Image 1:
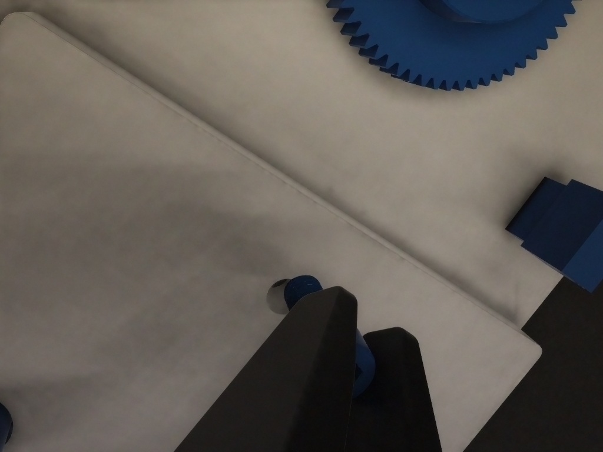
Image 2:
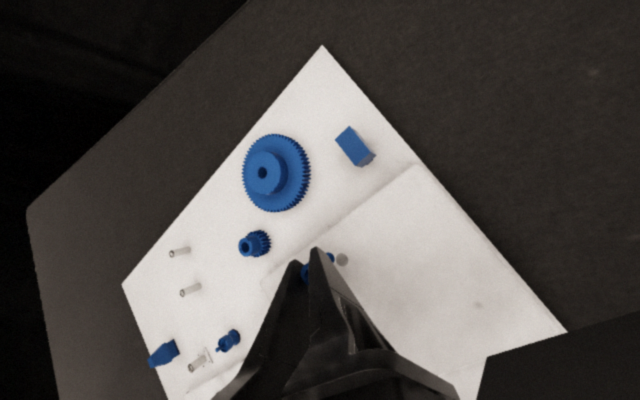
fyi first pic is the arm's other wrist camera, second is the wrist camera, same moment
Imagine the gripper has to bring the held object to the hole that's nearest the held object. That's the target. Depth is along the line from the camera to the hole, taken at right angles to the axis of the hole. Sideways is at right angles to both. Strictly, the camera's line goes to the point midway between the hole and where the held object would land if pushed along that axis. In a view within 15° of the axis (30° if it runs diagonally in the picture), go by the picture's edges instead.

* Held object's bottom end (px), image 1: [301, 290]
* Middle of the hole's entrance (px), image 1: [285, 297]
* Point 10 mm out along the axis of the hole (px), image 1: [296, 318]
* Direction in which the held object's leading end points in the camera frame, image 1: [-0.23, -0.41, 0.88]
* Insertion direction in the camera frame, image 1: [-0.26, -0.35, 0.90]
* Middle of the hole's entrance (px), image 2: [341, 259]
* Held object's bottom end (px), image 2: [328, 258]
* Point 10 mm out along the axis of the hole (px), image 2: [336, 264]
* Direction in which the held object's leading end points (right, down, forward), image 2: [0.39, -0.10, 0.92]
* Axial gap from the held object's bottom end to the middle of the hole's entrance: 9 mm
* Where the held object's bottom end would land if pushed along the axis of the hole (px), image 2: [334, 254]
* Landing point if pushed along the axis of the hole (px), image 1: [291, 272]
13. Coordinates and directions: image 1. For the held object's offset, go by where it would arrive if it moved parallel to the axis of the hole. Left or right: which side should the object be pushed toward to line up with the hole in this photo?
left
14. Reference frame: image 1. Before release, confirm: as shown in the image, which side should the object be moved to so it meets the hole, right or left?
Left
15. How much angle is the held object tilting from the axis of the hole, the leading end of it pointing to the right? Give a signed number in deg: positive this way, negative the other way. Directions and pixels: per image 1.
3
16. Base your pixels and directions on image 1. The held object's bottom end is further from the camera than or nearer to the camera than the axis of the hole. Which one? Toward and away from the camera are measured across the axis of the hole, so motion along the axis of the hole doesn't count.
Nearer
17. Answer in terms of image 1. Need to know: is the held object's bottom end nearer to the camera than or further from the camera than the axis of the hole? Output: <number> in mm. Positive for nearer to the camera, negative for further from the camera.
5
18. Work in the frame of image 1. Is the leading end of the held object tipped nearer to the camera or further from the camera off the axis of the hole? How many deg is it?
3 deg nearer
